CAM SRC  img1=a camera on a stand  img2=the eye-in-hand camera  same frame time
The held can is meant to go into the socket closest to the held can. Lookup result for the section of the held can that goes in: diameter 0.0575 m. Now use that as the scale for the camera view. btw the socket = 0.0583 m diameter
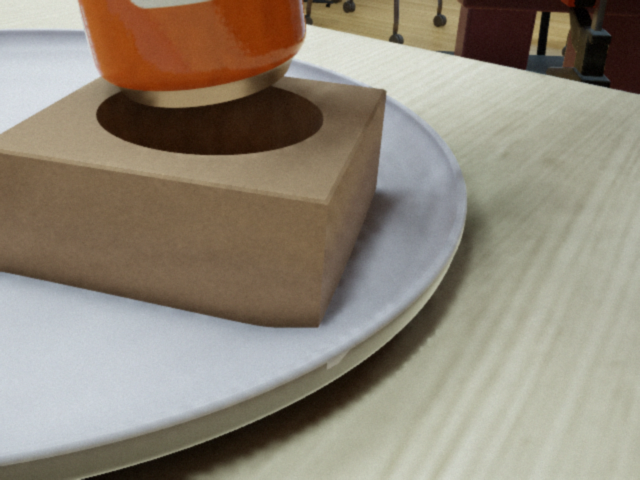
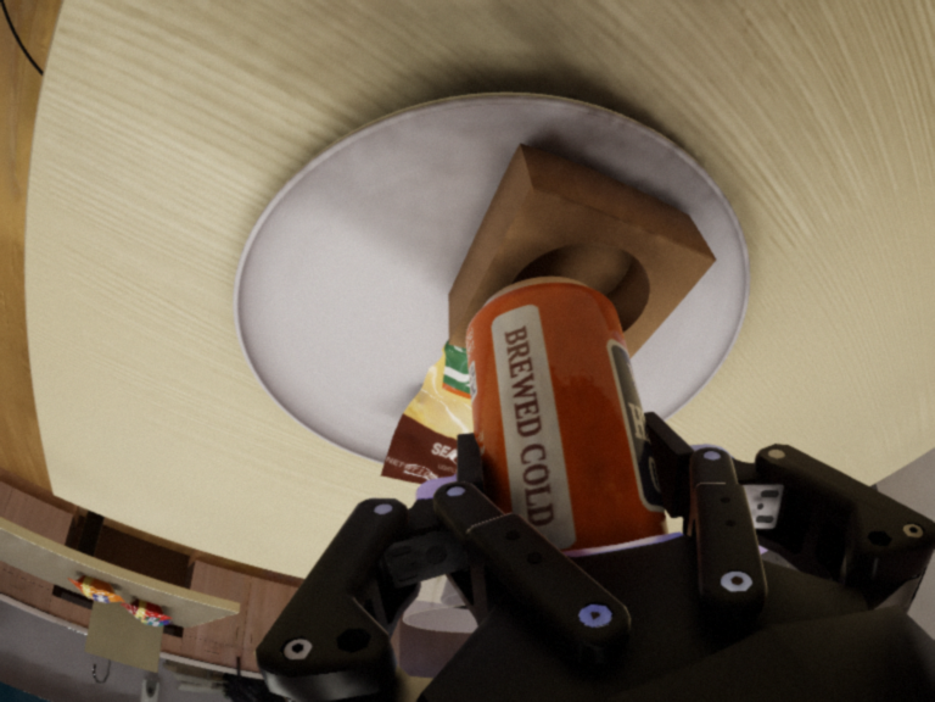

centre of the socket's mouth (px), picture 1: x=212, y=112
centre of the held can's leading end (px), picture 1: x=206, y=75
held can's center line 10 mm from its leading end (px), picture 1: x=200, y=40
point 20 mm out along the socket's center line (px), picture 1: x=211, y=35
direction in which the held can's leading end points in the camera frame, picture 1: [0.10, 0.84, 0.53]
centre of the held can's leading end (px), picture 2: x=539, y=313
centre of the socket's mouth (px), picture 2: x=578, y=302
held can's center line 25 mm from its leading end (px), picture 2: x=549, y=371
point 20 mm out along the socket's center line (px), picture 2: x=589, y=340
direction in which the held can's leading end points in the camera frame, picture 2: [-0.08, -0.86, 0.51]
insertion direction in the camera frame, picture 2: [-0.03, -0.76, 0.65]
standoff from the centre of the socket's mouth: 4.8 mm
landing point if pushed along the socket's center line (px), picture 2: x=537, y=305
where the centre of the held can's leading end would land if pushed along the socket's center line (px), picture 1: x=206, y=92
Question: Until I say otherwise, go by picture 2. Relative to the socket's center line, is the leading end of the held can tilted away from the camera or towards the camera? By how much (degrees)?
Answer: 10° towards
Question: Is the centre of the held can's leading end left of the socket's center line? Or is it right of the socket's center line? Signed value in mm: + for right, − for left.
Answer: -16.2
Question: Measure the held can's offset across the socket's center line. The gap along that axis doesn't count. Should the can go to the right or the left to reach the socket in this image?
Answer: The right
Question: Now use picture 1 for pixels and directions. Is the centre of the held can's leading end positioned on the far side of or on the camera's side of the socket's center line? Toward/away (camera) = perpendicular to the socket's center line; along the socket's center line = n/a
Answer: far side
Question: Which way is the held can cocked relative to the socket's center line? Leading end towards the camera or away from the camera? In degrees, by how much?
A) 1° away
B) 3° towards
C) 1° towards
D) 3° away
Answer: D
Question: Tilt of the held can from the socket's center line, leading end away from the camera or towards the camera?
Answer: away
